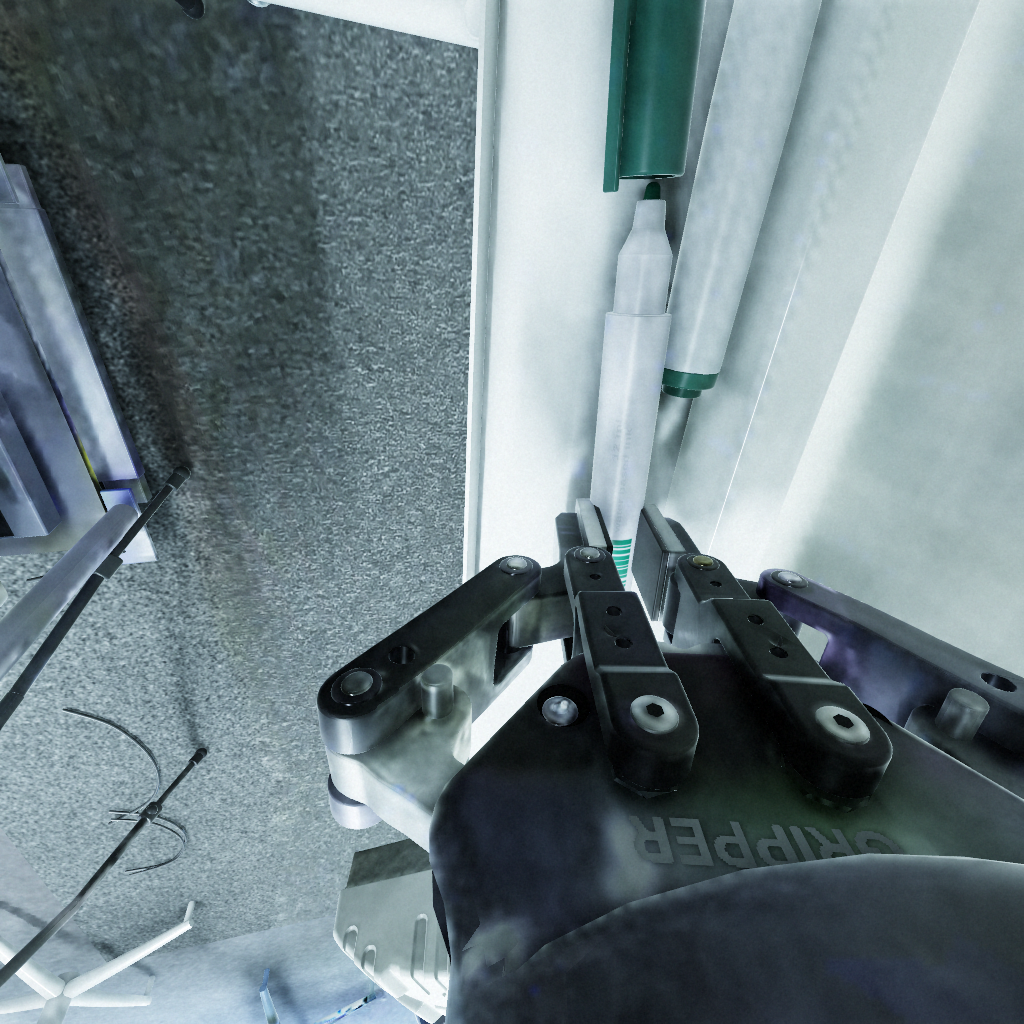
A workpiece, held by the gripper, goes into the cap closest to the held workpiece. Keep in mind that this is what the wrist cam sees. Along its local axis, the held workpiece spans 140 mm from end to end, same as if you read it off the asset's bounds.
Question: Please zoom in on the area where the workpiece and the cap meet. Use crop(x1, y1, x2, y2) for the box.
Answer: crop(600, 140, 780, 320)
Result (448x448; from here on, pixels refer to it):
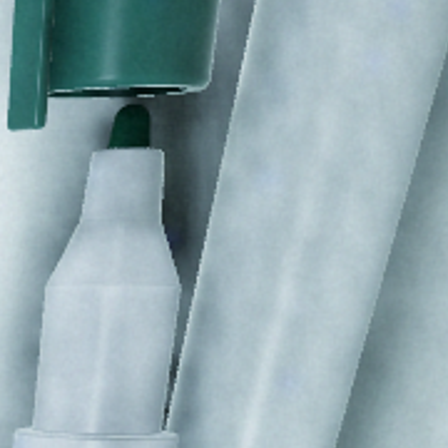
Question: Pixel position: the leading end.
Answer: (133, 104)
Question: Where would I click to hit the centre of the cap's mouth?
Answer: (113, 92)
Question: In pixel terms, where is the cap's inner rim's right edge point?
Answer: (189, 89)
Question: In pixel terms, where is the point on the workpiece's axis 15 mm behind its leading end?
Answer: (113, 276)
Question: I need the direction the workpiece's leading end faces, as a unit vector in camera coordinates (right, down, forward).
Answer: [0.01, -0.90, -0.44]
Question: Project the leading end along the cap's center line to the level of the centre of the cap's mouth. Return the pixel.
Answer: (134, 94)
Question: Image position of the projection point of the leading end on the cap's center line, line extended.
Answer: (112, 102)
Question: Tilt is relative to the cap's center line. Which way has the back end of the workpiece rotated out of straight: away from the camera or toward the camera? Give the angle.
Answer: Toward the camera, 5.2°
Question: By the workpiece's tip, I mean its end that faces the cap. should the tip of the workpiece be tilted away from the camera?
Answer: no
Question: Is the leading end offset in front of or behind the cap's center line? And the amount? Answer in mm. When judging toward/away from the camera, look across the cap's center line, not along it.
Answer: Unclear from this view: somewhere between 1 mm in front and 15 mm behind. A closer look or another angle would help.
